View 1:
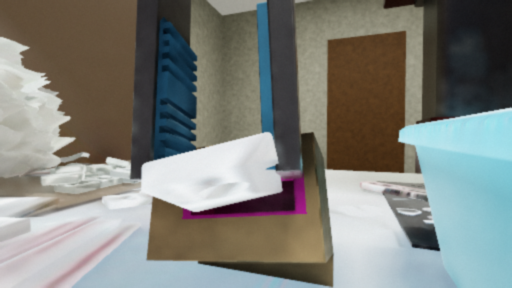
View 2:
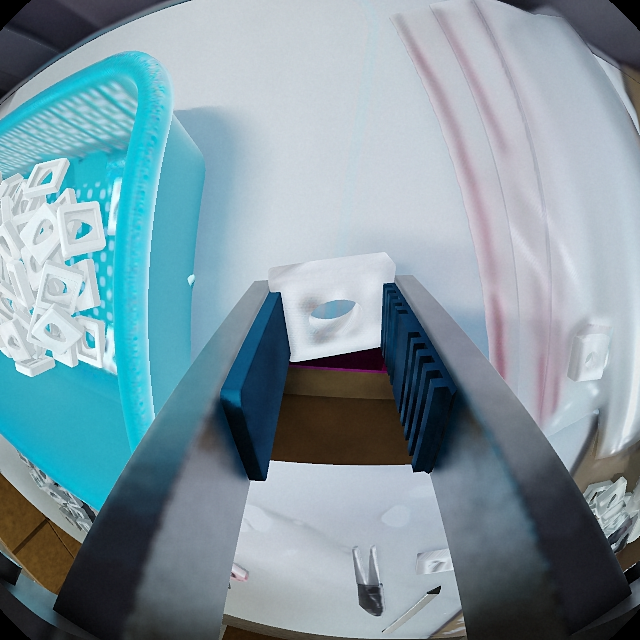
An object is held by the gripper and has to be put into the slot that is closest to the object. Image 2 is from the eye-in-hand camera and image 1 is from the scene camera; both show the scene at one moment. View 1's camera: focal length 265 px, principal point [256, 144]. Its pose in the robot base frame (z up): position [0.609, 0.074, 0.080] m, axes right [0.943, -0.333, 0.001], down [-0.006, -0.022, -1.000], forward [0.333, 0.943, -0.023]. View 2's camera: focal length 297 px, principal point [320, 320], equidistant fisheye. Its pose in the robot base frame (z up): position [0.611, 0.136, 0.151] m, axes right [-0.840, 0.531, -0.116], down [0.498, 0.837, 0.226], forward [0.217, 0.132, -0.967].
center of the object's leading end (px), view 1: [236, 191]
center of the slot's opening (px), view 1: [239, 194]
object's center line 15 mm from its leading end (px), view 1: [223, 178]
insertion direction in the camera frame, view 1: [0.33, 0.29, 0.90]
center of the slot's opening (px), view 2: [334, 354]
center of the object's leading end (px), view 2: [335, 348]
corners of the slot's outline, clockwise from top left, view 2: [278, 338], [388, 346], [394, 371], [273, 363]
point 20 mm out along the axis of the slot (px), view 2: [342, 299]
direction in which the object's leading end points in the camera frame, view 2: [0.06, 0.78, 0.62]
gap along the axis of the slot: 3.0 mm
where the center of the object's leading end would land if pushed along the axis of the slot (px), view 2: [334, 355]
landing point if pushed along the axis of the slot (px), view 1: [240, 192]
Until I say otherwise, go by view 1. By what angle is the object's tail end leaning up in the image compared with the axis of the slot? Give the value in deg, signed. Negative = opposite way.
9
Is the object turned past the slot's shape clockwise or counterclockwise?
counterclockwise
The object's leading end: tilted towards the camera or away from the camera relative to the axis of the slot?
away
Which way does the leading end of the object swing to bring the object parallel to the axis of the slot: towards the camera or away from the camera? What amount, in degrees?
6° towards
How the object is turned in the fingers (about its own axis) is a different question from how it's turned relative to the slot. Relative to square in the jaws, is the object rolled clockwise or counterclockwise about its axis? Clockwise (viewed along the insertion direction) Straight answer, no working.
counterclockwise
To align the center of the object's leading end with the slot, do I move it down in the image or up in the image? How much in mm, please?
0.4 mm down
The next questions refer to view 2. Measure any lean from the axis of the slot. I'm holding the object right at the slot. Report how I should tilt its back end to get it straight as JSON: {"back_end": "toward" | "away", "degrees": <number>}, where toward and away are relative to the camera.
{"back_end": "away", "degrees": 8}
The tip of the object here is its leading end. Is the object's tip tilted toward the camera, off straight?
No.
